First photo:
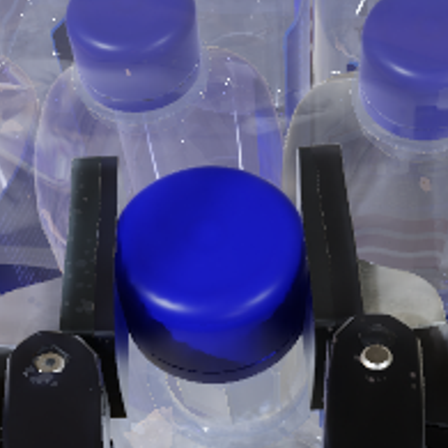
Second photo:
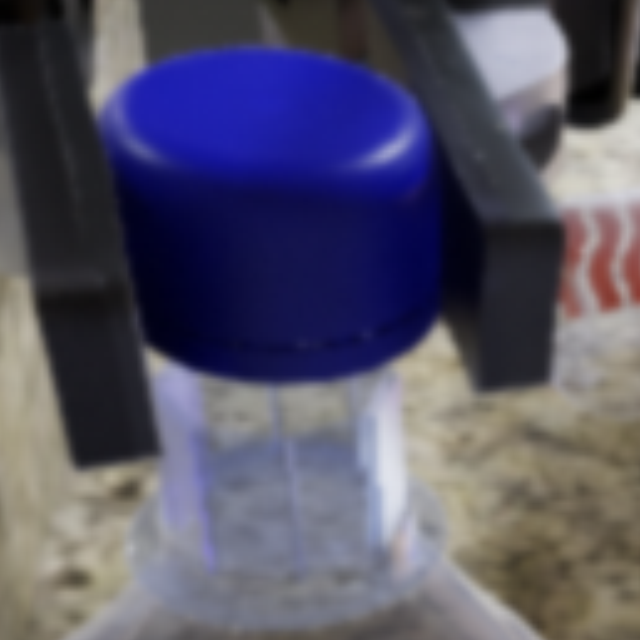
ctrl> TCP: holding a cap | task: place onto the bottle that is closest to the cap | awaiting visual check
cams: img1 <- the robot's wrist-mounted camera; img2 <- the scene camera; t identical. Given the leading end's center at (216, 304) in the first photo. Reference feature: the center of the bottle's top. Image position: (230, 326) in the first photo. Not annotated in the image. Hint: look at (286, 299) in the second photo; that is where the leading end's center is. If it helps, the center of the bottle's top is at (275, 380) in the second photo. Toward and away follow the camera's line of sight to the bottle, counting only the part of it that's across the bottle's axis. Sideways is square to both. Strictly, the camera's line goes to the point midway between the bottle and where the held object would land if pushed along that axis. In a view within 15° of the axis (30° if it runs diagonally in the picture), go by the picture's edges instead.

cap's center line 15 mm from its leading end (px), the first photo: (209, 253)
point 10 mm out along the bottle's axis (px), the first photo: (226, 301)
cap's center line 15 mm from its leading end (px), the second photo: (275, 160)
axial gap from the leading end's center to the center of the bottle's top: 8.9 mm
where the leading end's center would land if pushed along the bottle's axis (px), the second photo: (293, 378)
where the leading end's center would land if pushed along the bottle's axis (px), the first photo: (220, 326)
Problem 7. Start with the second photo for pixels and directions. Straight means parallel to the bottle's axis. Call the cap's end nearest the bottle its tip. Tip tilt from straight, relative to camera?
5° away from the camera.
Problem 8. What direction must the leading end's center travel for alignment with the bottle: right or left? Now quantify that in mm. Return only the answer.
1.7 mm left
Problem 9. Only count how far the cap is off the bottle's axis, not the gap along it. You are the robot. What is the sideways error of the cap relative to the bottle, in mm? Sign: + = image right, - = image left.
+1.7 mm
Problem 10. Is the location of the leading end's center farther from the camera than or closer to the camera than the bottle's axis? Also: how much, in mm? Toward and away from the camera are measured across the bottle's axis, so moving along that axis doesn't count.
0.2 mm farther
